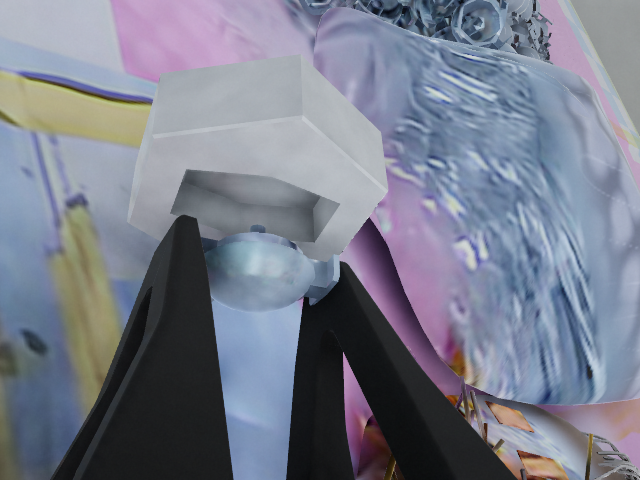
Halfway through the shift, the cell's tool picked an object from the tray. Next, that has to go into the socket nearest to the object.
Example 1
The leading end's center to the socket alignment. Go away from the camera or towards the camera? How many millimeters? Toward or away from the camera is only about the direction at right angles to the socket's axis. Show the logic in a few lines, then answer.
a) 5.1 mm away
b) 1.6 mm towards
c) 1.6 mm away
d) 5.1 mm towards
Leading end at x=257, y=229, socket at x=255, y=208
Gap along the axis ≈ 4.4 mm
Pushed straight in, it lands at x=257, y=213
Its miss has a component of 4.4 px away from the camera
Scale that way ≈ 2.8 px/mm
Offset = 4.4 / 2.8 = 1.6 mm
Answer: b

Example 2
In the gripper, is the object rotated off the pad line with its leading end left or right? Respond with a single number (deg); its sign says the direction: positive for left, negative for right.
-1

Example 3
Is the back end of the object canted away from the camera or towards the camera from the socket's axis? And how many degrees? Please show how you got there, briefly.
Leading end at x=257, y=229
10 mm back along its center line: x=255, y=268
If it were straight, that would be at x=256, y=267
The difference has a component of 1.2 px away from the camera
At about 2.62 px/mm, that's 1.2 / 2.62 = 0.5 mm
Its back end leans asin(0.5 / 10) = 3° that way, so its leading end points towards the camera
Answer: away, 3 deg
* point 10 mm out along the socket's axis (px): x=254, y=246
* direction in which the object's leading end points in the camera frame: [-0.01, -0.84, 0.54]
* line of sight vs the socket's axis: 52 deg
